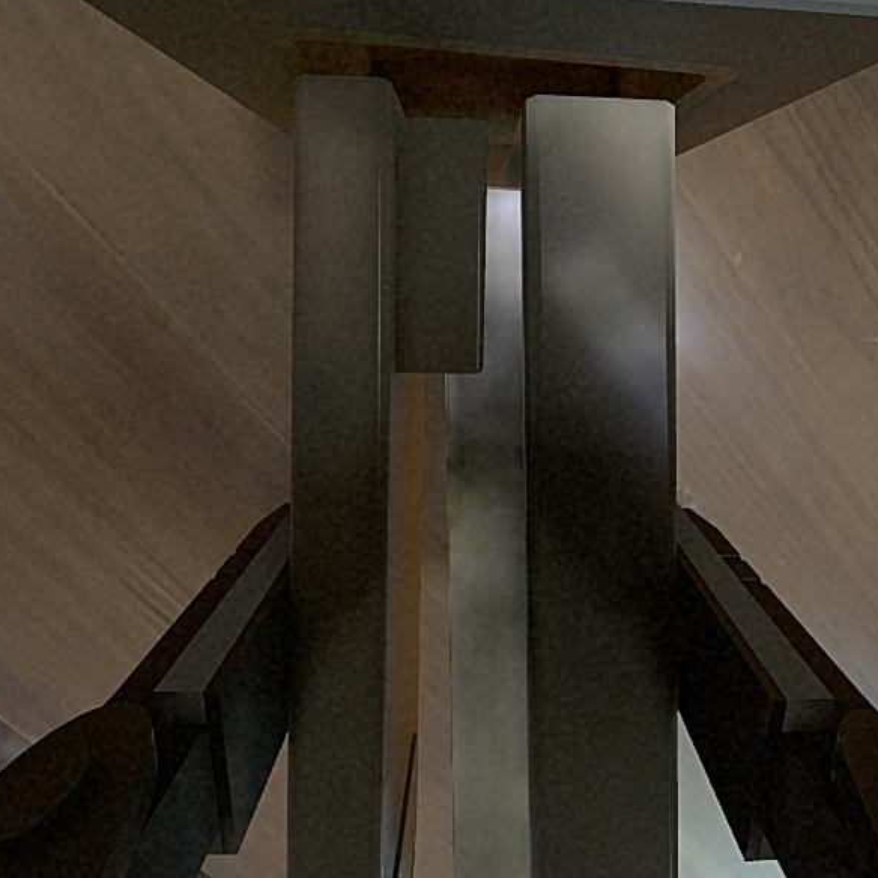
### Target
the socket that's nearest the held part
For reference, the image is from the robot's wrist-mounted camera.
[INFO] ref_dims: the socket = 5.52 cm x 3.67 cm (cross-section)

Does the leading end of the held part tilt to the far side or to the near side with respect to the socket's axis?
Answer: far side

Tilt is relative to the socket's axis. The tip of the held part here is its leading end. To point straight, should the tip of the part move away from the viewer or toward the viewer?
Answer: toward

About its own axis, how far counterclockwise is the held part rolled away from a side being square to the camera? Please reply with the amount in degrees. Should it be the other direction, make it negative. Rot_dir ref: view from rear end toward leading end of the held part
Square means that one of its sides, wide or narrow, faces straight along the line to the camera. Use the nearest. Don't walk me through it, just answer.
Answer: -2

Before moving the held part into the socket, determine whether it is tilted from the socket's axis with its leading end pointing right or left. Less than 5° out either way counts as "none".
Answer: none

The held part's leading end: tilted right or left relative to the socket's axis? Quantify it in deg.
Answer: 0°
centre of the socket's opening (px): (501,112)
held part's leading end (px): (489,139)
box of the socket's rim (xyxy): [289, 39, 725, 149]
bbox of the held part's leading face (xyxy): [290, 69, 690, 177]
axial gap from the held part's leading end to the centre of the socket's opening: 4.5 mm
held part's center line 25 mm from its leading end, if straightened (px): (486,276)
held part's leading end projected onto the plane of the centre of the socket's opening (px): (490,113)
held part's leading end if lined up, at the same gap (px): (501,139)
